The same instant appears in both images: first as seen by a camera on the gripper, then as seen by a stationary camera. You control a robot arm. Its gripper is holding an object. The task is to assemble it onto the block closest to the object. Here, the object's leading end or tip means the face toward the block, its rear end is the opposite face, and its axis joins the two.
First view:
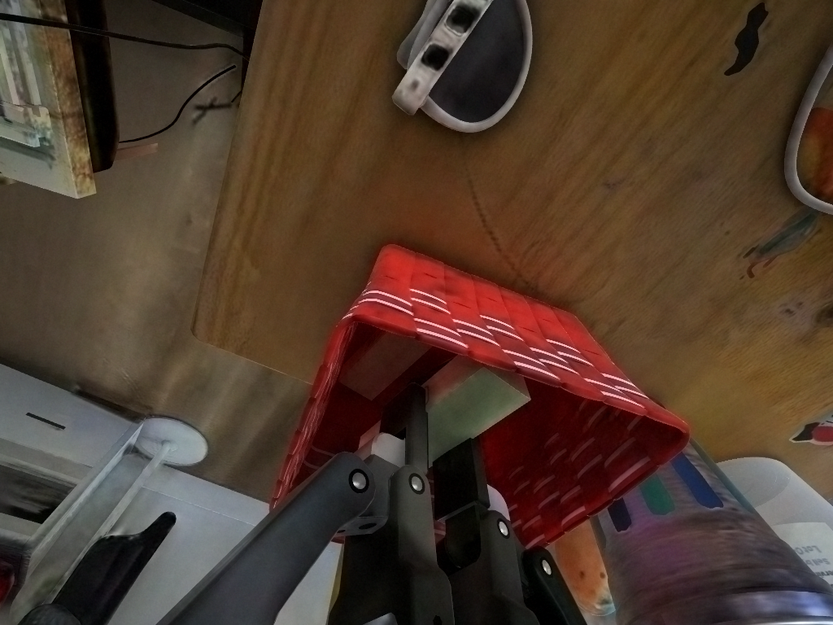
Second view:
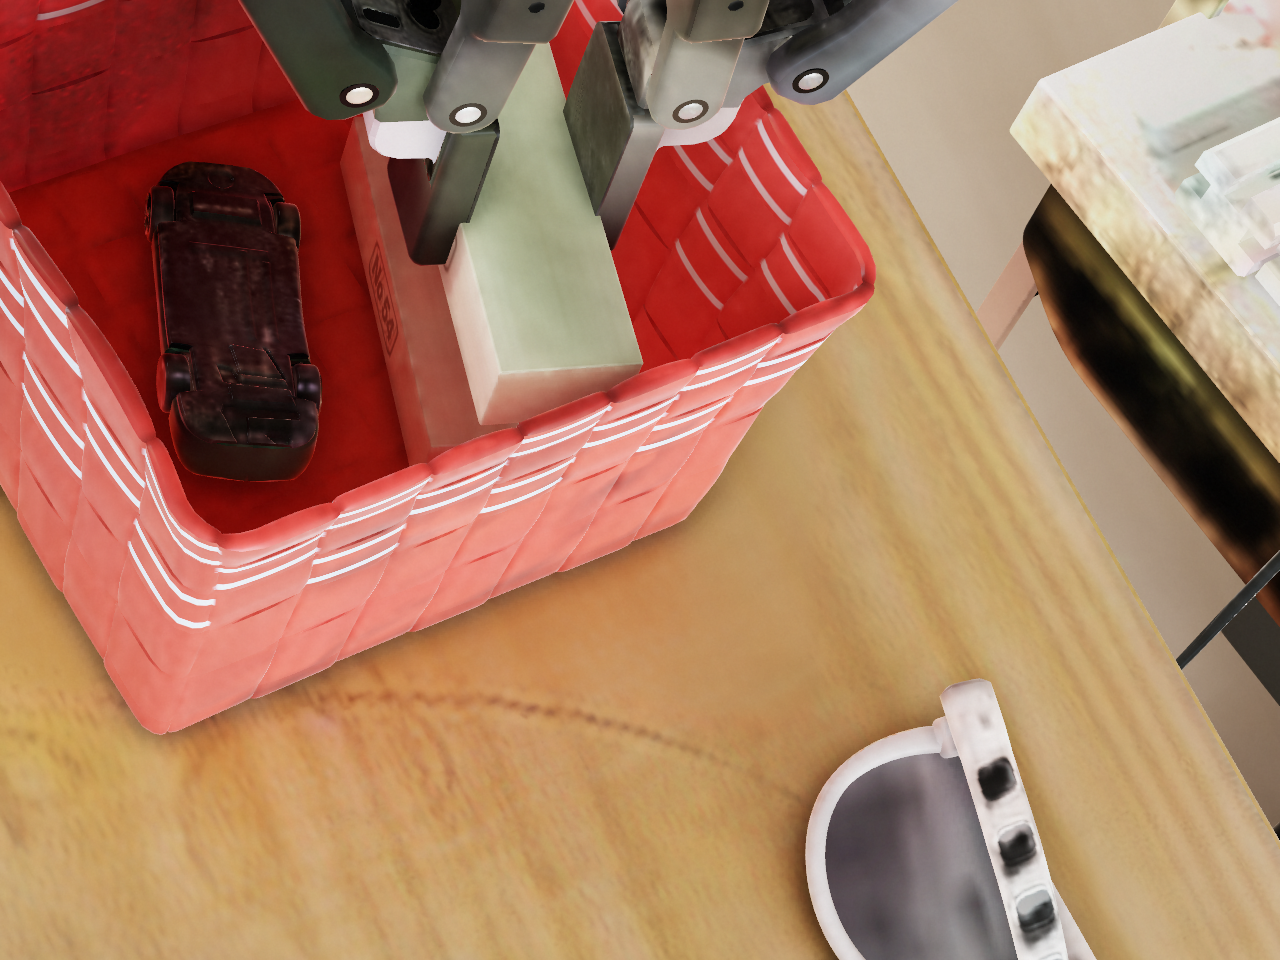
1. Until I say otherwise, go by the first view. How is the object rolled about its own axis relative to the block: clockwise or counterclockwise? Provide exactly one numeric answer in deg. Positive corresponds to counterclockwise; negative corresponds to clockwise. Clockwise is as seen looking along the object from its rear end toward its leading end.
1
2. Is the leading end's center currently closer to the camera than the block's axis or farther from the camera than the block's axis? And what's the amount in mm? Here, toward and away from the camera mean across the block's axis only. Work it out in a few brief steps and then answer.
The first view: leading end at (434, 405), block at (392, 356)
The second view: leading end at (498, 231), block at (455, 273)
Let g be the gap along the axis, d the offset away from the first view's camera, and s the offset to the right in the first view
s ≈ 21.8 mm
In the first view it looks 18.4 mm out along the axis: 0.65 g + 0.76 d - 0.07 s = 18.4
In the second view it looks 4.2 mm across the axis (right is positive): -0.91 d - 0.41 s = 4.2
Solving: g = 47.5 mm, d = -14.4 mm
Answer: 14.4 mm closer
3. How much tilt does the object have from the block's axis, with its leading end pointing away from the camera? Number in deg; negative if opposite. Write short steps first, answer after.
Leading end at (434, 405)
10 mm back along its center line: (434, 425)
If it were straight, that would be at (434, 425)
The difference has a component of 0.2 px farther from the camera
At about 1.67 px/mm, that's 0.2 / 1.67 = 0.1 mm
Its rear end leans asin(0.1 / 10) = 1° that way, so its leading end points closer to the camera
Answer: -1
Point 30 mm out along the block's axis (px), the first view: (386, 395)
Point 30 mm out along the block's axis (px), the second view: (492, 176)
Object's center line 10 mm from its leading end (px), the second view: (511, 195)
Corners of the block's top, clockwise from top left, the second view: (351, 114), (480, 111), (565, 440), (429, 448)
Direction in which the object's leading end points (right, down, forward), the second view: [-0.26, 0.52, 0.81]
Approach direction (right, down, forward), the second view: [-0.27, 0.52, 0.81]
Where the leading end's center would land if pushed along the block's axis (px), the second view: (437, 386)
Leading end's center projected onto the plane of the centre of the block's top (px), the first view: (432, 338)
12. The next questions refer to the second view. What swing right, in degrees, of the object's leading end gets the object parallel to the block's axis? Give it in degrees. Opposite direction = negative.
-1
